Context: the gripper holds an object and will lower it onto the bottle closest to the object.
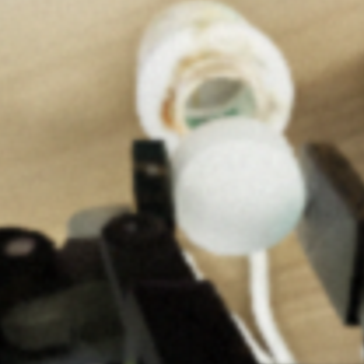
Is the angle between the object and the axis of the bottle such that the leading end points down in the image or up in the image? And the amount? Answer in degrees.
11 degrees up
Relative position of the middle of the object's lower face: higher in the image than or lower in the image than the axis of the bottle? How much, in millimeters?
5.9 mm lower
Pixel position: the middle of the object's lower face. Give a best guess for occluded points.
(231, 174)
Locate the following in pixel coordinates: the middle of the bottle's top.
(222, 115)
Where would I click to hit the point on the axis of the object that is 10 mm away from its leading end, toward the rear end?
(238, 198)
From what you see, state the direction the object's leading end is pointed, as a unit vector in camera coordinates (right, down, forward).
[0.02, -0.38, 0.93]
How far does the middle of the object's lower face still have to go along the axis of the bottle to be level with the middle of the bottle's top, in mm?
Hard to tell when looking along the axis: probably 15 to 35 mm. A side view would settle it.
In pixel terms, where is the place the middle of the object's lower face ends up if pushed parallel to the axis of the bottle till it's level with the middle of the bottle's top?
(219, 138)
